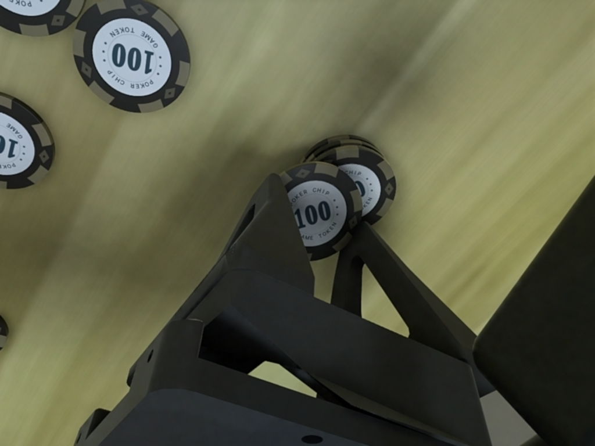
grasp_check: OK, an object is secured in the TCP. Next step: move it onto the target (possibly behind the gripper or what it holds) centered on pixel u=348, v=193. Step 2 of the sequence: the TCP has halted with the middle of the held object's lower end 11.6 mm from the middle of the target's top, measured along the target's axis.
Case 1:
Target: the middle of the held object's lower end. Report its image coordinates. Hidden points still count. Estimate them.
(311, 211)

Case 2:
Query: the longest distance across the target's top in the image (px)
98 px

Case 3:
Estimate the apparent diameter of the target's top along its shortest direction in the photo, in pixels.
82 px

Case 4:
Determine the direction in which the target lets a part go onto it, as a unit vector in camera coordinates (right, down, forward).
[-0.09, -0.55, 0.83]

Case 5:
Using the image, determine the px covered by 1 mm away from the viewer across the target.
2.1

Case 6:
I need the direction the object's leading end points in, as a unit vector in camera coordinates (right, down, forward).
[-0.22, -0.36, 0.91]

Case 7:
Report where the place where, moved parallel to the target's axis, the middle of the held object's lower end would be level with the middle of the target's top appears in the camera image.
(307, 196)

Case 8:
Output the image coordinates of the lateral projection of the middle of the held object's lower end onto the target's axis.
(353, 208)

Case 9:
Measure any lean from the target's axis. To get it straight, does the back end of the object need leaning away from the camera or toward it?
Away from the camera

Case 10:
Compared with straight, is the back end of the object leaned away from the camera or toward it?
Toward the camera

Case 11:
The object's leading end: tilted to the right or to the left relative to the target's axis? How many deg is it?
left, 10.3 deg

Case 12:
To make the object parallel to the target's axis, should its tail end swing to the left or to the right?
left
